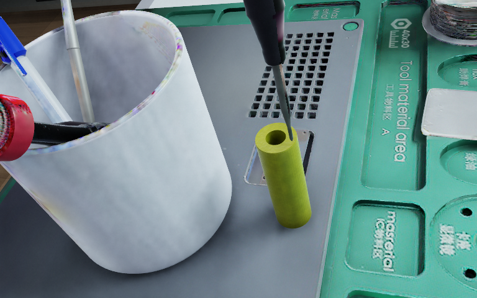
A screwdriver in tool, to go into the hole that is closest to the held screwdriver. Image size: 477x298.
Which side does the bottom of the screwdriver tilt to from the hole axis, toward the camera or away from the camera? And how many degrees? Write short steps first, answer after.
Bottom at (291, 140)
50 mm back along its center line: (267, 16)
If it were straight, that would be at (268, 26)
The difference has a component of 11.0 px away from the camera
At about 1.77 px/mm, that's 11.0 / 1.77 = 6.2 mm
Its tail end leans asin(6.2 / 50) = 7° that way, so its bottom points toward the camera
Final answer: toward, 7°
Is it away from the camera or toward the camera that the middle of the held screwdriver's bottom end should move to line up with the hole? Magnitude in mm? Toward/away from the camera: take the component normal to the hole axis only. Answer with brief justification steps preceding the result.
Bottom at (291, 140), hole at (275, 137)
Gap along the axis ≈ 0.9 mm
Pushed straight in, it lands at (292, 142)
Its miss has a component of 8.4 px toward the camera
Scale that way ≈ 1.89 px/mm
Offset = 8.4 / 1.89 = 4.4 mm
Final answer: away, 4.4 mm
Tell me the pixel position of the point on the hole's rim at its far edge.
(274, 130)
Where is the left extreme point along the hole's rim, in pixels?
(265, 139)
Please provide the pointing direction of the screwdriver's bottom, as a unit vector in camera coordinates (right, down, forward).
[0.22, 0.75, 0.62]
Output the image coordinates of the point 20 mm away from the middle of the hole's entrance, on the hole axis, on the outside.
(266, 98)
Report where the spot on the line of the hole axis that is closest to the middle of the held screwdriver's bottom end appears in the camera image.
(275, 135)
